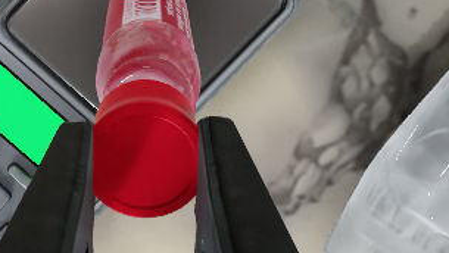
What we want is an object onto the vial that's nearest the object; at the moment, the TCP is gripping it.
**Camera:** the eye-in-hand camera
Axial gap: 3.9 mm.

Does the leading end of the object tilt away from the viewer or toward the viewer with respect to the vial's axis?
Toward

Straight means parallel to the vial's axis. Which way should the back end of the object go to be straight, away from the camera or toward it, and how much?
Toward the camera, 3 degrees.

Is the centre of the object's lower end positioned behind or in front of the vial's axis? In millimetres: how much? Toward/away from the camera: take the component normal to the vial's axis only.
0 mm
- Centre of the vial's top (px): (148, 110)
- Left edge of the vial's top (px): (100, 110)
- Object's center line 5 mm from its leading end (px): (145, 145)
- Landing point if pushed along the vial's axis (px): (145, 112)
